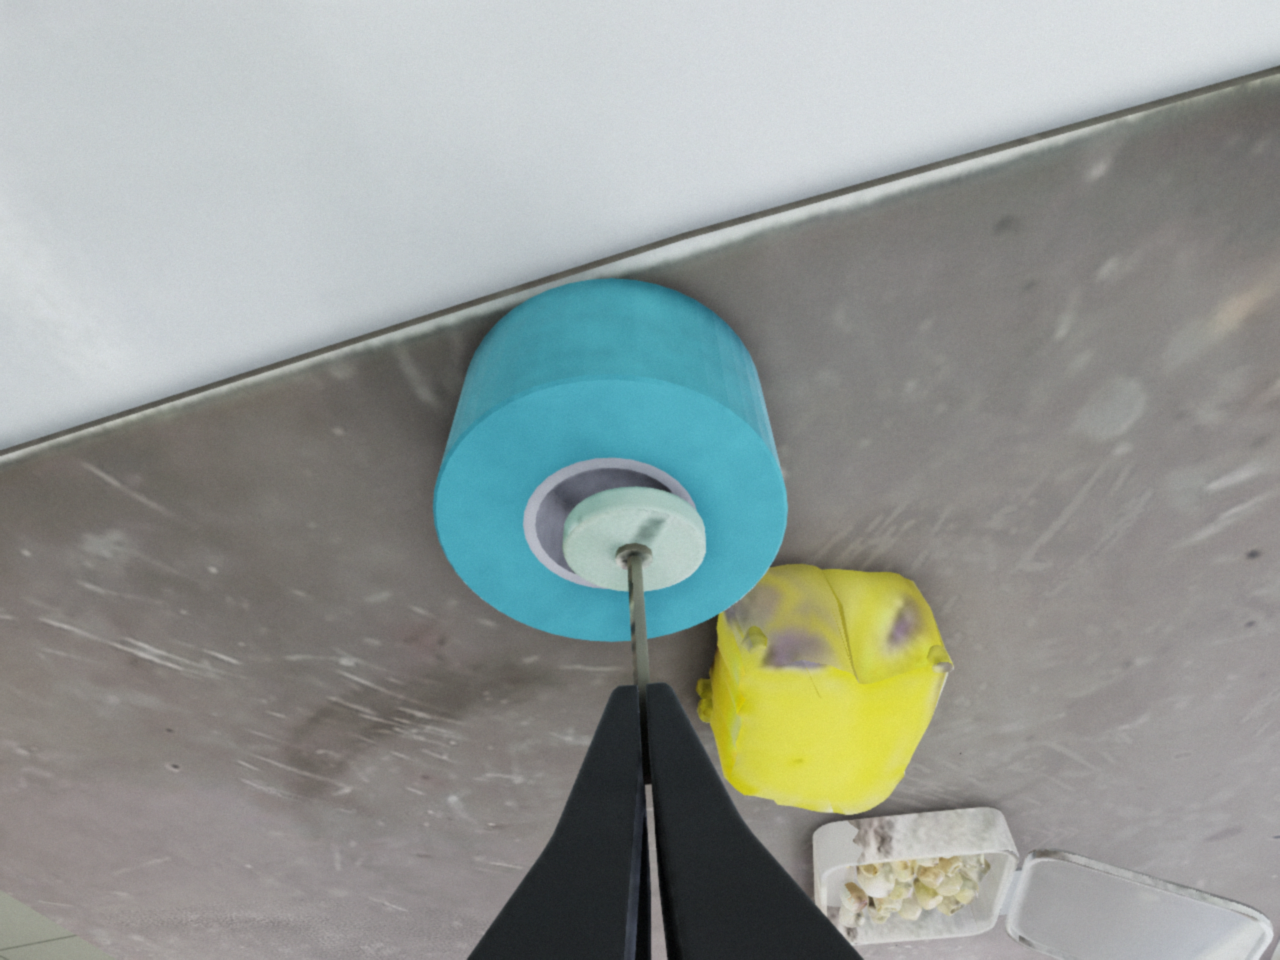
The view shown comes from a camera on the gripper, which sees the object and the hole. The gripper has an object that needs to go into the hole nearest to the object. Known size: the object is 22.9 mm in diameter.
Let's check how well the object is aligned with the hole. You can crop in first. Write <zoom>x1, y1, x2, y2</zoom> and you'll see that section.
<zoom>420, 400, 780, 760</zoom>
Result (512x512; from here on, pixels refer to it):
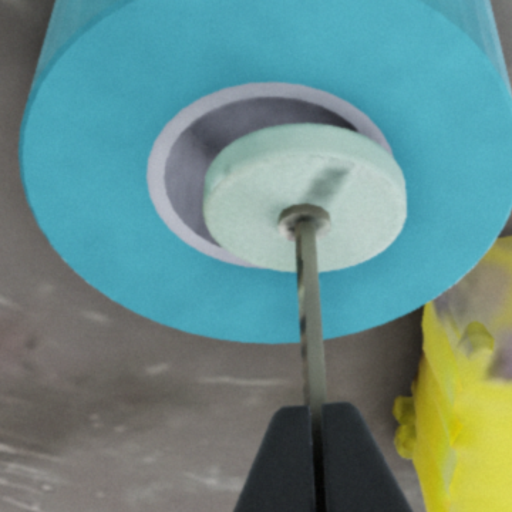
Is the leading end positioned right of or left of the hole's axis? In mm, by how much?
right, 4 mm
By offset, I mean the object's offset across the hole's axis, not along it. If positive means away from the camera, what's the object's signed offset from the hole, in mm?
-2 mm
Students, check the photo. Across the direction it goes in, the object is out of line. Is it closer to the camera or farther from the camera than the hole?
Closer
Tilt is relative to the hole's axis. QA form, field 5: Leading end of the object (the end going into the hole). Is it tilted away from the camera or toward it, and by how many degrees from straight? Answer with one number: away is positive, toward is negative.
-11°
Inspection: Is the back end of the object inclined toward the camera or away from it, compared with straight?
The back end is inclined 11° away from the camera.
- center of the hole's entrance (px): (272, 181)
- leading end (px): (304, 184)
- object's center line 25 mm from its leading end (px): (304, 383)
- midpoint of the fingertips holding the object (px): (318, 447)
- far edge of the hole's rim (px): (272, 257)
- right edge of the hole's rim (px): (379, 181)
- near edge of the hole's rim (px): (271, 96)
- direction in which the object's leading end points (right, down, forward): [0.00, -0.76, 0.65]
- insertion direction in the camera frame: [-0.02, -0.62, 0.78]
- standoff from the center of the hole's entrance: 3 mm
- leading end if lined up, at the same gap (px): (271, 197)
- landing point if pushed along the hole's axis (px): (304, 168)
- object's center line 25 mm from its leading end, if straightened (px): (307, 356)
